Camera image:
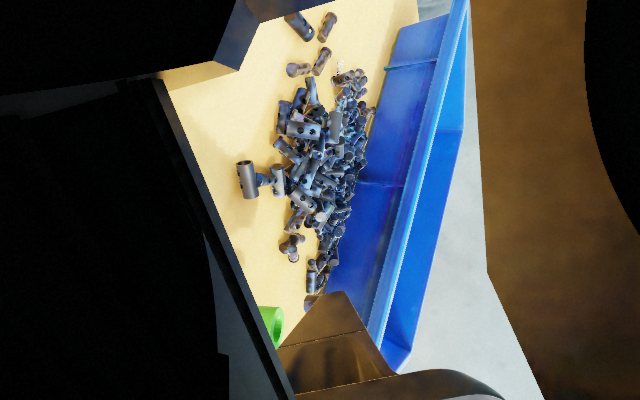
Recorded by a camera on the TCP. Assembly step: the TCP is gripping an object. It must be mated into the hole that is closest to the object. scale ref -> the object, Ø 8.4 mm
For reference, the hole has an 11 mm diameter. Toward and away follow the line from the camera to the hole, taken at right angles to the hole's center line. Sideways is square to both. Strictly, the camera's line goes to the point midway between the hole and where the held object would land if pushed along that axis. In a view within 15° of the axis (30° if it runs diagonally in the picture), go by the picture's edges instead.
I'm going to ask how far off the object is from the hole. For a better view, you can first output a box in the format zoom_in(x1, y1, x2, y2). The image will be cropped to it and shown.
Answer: zoom_in(240, 240, 360, 360)
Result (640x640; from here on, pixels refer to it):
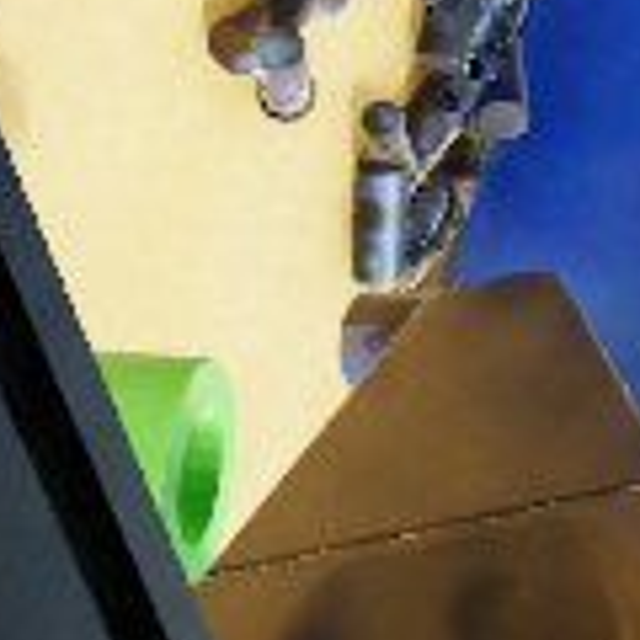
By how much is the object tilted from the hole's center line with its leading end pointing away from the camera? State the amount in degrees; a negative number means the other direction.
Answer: 14
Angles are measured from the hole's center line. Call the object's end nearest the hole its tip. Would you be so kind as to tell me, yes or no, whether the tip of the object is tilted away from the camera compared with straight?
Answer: Yes
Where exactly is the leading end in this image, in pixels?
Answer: [360, 341]
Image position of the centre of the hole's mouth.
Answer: [201, 475]
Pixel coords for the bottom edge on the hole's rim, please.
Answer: [192, 547]
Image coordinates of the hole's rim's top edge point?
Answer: [209, 406]
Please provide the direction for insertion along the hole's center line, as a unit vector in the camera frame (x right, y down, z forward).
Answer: [-0.98, 0.02, 0.20]
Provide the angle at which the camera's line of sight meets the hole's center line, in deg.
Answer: 71
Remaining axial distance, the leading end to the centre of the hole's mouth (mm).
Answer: 14 mm
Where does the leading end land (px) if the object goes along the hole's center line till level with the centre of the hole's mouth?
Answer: [202, 331]
